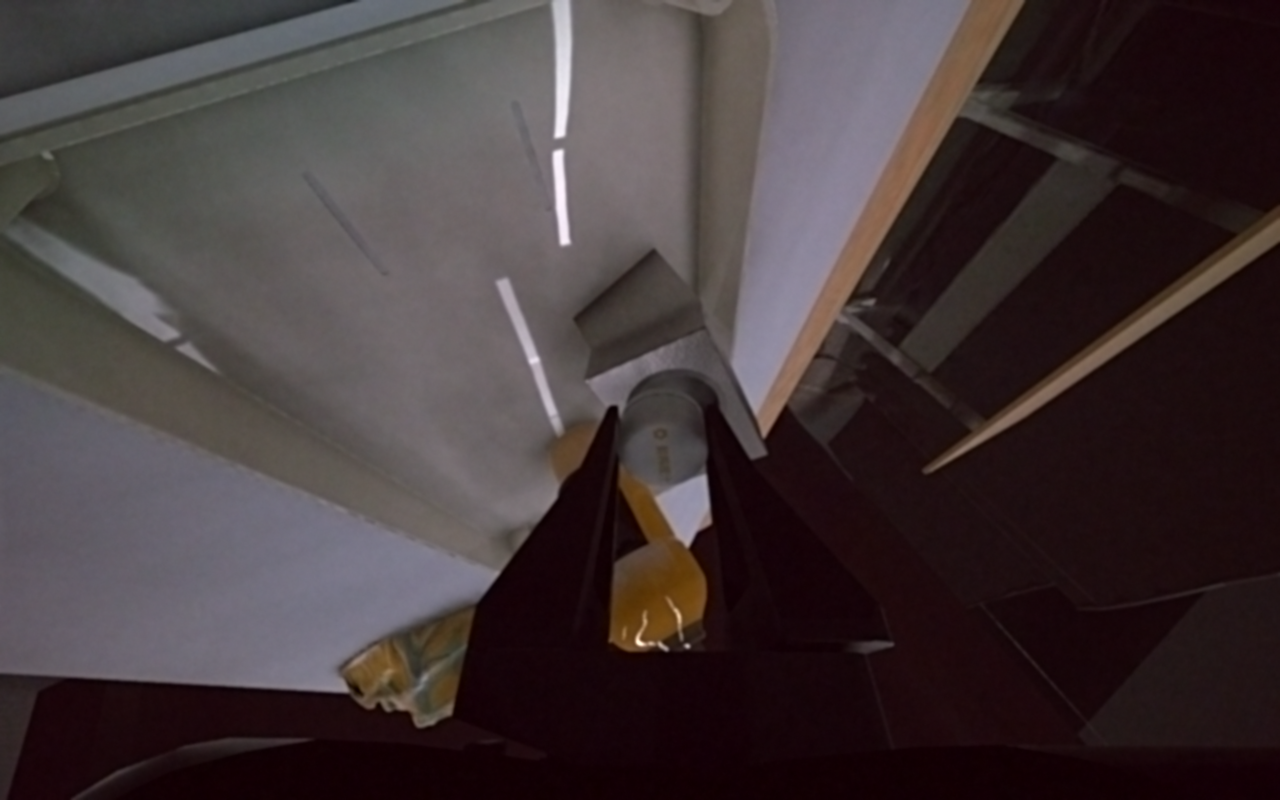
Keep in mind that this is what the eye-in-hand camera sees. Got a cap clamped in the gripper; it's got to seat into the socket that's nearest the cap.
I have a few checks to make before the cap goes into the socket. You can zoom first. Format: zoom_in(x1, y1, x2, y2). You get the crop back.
zoom_in(520, 310, 730, 520)
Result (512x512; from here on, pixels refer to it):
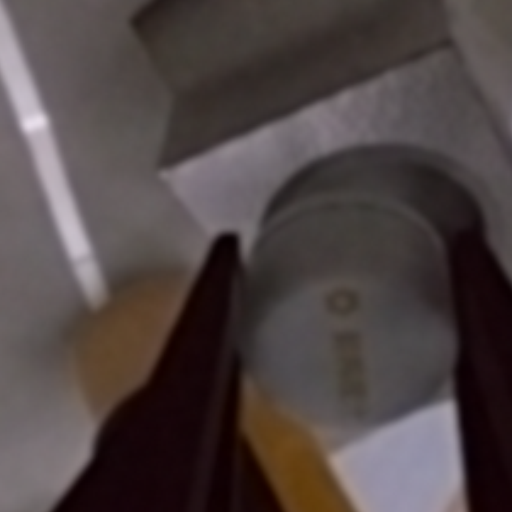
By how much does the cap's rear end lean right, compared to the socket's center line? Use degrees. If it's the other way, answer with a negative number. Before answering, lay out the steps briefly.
Leading end at (345, 275)
10 mm back along its center line: (347, 316)
If it were straight, that would be at (346, 321)
The difference has a component of 1.3 px right
At about 6.89 px/mm, that's 1.3 / 6.89 = 0.2 mm
Its rear end leans asin(0.2 / 10) = 1° that way, so its leading end points left
=> 1
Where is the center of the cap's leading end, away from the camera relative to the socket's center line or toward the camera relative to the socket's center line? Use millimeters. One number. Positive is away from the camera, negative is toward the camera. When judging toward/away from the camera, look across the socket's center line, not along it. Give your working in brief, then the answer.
Leading end at (345, 275), socket at (380, 245)
Gap along the axis ≈ 16.4 mm
Pushed straight in, it lands at (343, 210)
Its miss has a component of 36.9 px toward the camera
Scale that way ≈ 4.6 px/mm
Offset = 36.9 / 4.6 = 8.0 mm
=> -8.0
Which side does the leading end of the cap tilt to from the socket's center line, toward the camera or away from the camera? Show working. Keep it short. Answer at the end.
Leading end at (345, 275)
10 mm back along its center line: (347, 316)
If it were straight, that would be at (346, 321)
The difference has a component of 4.8 px toward the camera
At about 4.96 px/mm, that's 4.8 / 4.96 = 1.0 mm
Its rear end leans asin(1.0 / 10) = 6° that way, so its leading end points away from the camera
=> Away
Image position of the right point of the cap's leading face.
(447, 270)
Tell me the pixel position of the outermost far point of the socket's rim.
(383, 321)
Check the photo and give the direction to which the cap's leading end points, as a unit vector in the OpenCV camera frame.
[0.01, -0.54, 0.84]
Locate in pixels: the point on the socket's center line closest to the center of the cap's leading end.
(385, 311)
